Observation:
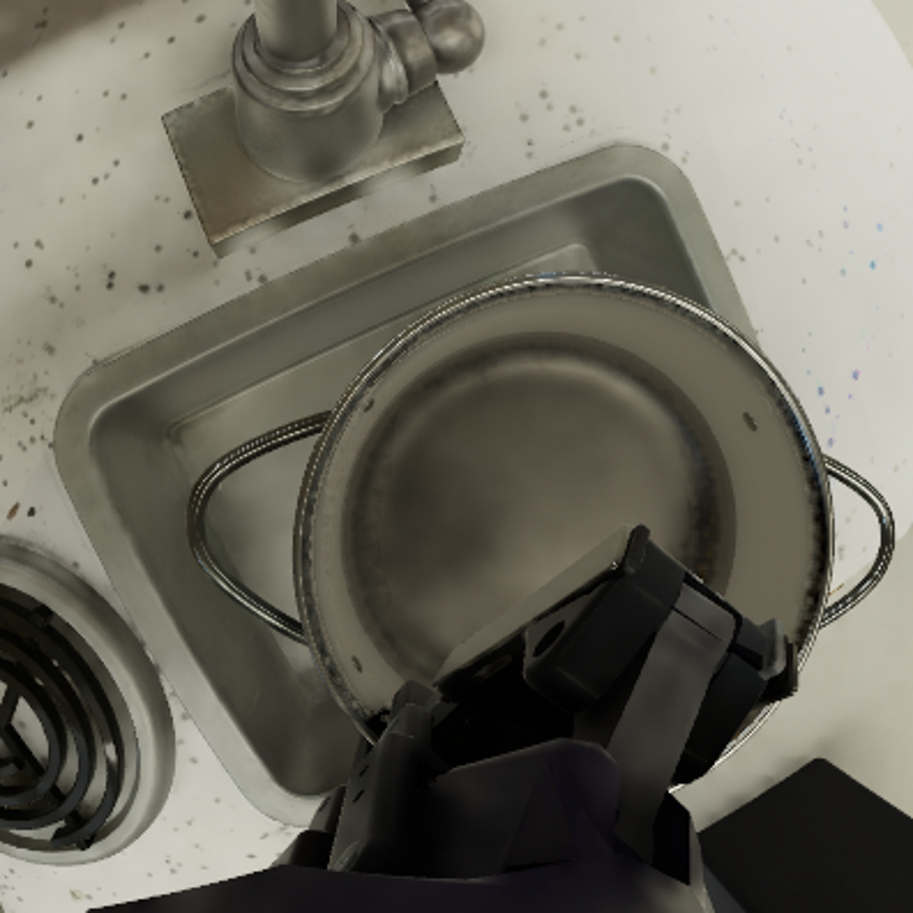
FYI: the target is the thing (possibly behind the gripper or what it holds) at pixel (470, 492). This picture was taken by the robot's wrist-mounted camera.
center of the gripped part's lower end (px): (539, 531)
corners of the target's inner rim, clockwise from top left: (76, 423), (651, 166), (797, 534), (294, 808)
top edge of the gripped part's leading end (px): (537, 361)
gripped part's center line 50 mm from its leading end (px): (577, 553)
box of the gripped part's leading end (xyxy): [367, 361, 697, 692]
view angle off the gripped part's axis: 12 degrees
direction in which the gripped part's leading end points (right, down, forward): [-0.14, 0.07, 0.99]
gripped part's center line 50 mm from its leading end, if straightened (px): (596, 570)
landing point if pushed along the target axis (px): (517, 516)
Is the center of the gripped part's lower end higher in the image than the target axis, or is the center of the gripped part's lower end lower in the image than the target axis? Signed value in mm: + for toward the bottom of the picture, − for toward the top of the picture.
8.8
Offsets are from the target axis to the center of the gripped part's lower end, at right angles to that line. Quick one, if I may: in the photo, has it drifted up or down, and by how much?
Down, 8.8 mm
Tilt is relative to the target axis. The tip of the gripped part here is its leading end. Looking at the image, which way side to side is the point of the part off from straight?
Right
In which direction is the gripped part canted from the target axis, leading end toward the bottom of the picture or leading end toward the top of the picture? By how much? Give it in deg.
down, 5 degrees
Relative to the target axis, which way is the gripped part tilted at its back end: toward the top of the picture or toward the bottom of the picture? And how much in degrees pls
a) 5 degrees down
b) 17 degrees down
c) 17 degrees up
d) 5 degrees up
d
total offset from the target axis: 18.6 mm
